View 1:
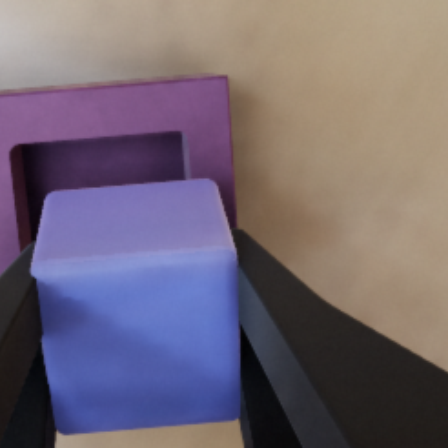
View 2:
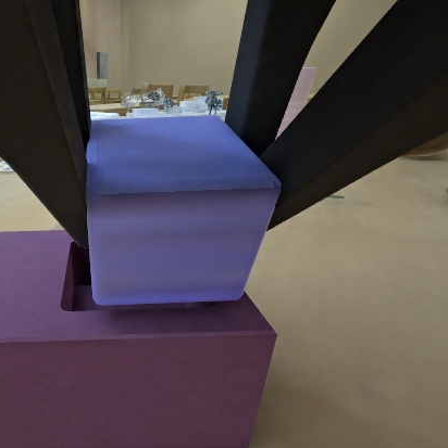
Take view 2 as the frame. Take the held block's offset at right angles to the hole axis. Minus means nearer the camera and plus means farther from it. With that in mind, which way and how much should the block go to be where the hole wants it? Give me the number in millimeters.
+4 mm
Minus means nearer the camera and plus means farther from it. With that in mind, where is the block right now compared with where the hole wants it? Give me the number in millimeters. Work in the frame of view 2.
-4 mm
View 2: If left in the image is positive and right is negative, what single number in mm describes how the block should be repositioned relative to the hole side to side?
+6 mm
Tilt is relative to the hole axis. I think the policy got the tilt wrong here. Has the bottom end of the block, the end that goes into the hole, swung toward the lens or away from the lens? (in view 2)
away
